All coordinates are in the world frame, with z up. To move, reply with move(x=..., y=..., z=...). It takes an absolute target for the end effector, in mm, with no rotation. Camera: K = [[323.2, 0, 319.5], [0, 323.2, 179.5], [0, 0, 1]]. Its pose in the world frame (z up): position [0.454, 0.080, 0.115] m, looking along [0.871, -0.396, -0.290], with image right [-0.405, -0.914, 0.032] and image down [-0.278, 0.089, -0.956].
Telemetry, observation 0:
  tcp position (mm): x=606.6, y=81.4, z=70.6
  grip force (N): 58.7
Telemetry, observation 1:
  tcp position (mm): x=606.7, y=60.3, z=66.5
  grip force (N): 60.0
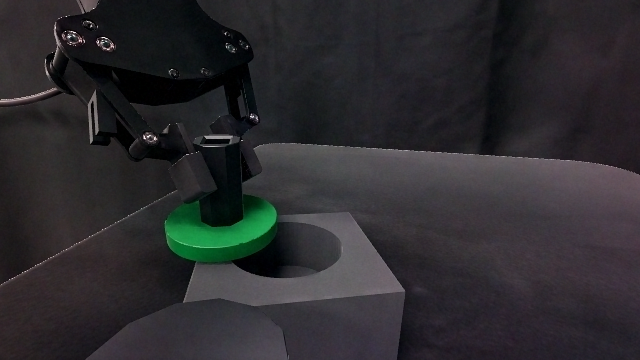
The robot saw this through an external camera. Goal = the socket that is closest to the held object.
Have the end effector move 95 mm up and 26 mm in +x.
move(x=632.7, y=60.3, z=161.5)
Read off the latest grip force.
60.0 N
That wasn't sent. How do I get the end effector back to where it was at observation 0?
move(x=606.6, y=81.4, z=70.6)
